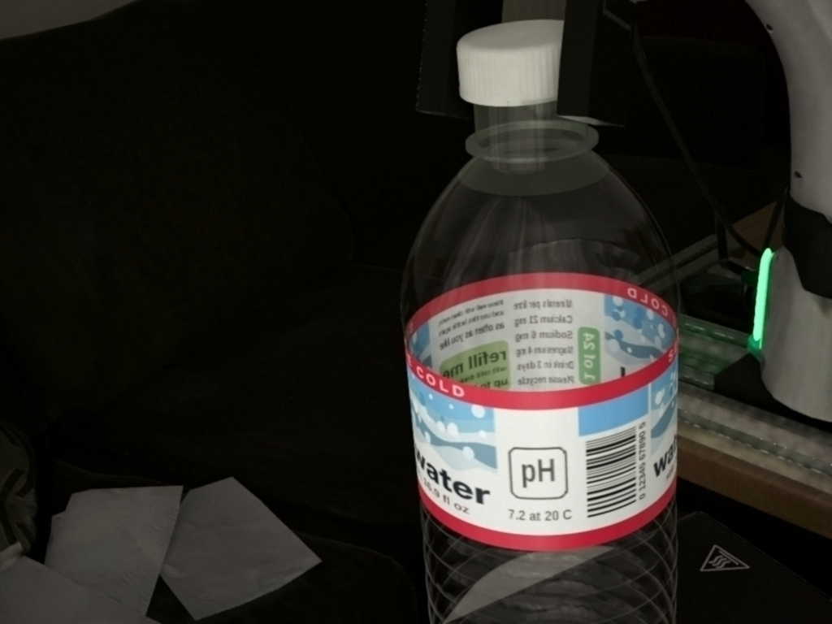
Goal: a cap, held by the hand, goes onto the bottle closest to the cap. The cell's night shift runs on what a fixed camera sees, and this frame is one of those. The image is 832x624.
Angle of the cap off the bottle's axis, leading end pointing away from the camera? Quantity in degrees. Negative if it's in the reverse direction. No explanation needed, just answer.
2
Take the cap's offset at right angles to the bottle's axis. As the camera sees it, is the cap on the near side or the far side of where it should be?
the far side
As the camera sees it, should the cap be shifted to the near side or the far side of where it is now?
the near side
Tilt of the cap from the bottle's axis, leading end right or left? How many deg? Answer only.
1° right
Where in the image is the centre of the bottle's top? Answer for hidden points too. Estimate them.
(531,136)
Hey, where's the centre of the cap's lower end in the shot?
(524,86)
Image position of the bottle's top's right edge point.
(598,132)
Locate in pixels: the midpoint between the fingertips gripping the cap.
(521,120)
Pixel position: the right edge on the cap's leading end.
(590,80)
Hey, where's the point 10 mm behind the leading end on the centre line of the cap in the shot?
(520,39)
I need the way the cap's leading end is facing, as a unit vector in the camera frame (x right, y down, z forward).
[0.12, 0.89, 0.44]
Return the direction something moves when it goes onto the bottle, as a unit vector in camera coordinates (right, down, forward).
[0.09, 0.90, 0.42]
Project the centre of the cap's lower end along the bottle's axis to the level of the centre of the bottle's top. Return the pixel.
(527,133)
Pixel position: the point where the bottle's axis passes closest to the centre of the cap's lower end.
(529,89)
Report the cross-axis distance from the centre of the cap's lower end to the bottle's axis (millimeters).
2.6
